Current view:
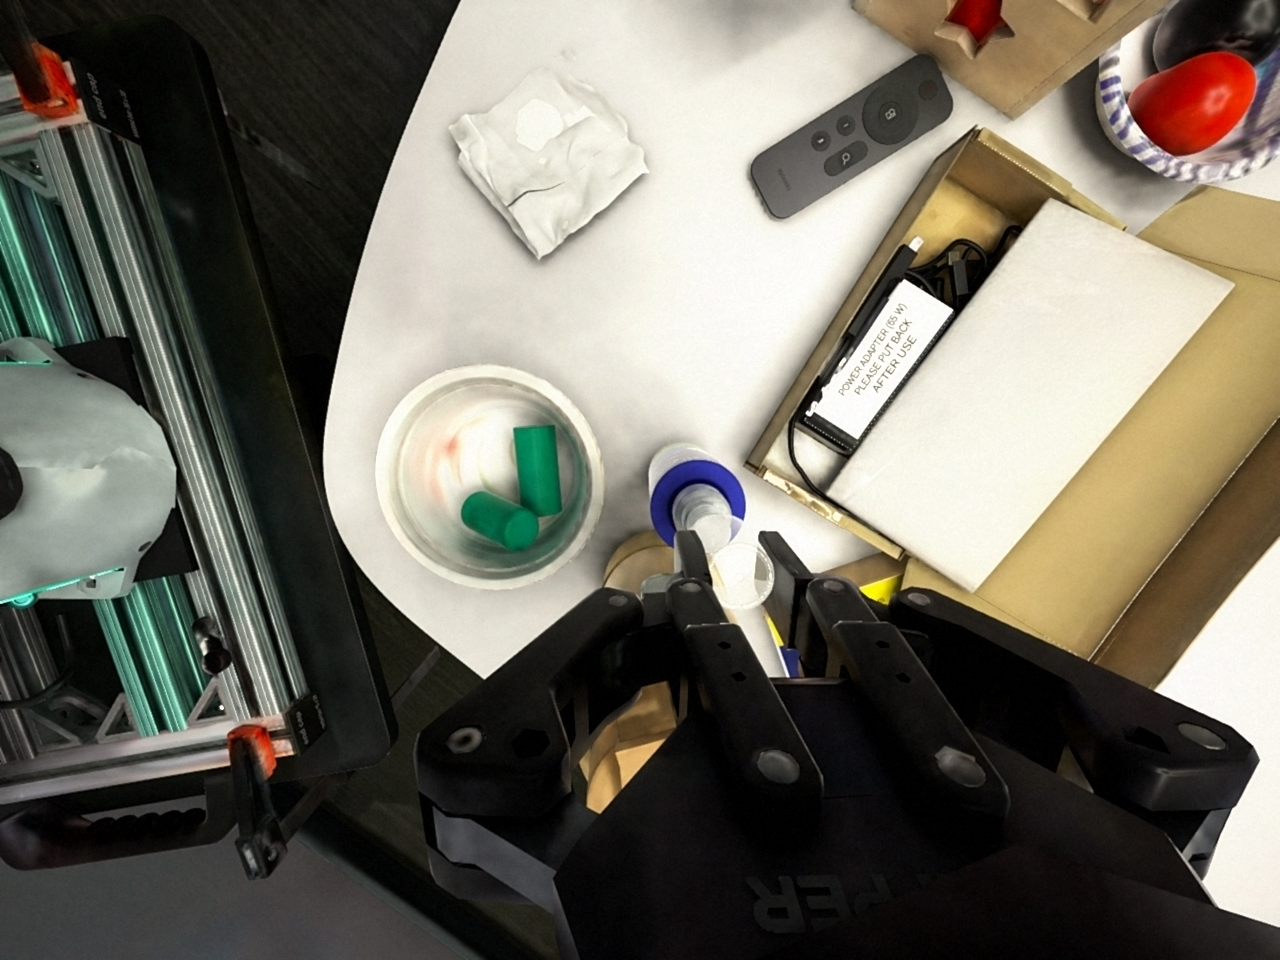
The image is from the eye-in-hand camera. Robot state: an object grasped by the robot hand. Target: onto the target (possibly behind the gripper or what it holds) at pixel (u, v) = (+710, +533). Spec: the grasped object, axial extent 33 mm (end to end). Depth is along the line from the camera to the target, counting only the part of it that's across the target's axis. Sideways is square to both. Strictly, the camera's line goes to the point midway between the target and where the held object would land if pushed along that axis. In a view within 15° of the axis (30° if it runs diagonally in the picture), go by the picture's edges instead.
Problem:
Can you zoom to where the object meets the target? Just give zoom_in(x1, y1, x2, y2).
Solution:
zoom_in(650, 490, 770, 610)
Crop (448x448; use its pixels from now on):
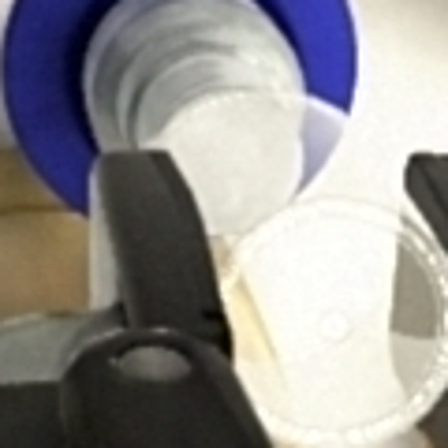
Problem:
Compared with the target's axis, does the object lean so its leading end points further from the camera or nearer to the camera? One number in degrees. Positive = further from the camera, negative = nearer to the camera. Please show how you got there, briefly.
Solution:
If it were straight, the object would be seen about 19° from end-on
It's seen about 17° from end-on
Its tail end leans 19 - 17 = 2° nearer to the camera, so its leading end points further from the camera
Answer: 2
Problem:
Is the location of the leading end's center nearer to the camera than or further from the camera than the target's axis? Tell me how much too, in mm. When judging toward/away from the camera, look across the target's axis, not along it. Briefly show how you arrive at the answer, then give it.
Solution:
Leading end at (259, 227), target at (227, 162)
Gap along the axis ≈ 31.6 mm
Pushed straight on, it lands at (219, 146)
Its miss has a component of 17.3 px nearer to the camera
Scale that way ≈ 8.57 px/mm
Offset = 17.3 / 8.57 = 2.0 mm
Answer: 2.0 mm nearer
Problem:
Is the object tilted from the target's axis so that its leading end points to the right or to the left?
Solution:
Left
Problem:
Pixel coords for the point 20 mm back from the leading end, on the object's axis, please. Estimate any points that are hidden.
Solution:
(301, 282)
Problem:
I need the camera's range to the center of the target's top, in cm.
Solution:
21.8 cm
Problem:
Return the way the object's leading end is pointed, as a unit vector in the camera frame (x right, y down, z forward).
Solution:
[-0.02, -0.10, 0.99]
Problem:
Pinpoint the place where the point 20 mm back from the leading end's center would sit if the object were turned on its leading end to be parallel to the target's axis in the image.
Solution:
(292, 295)
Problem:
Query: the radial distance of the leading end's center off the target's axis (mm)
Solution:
2.0
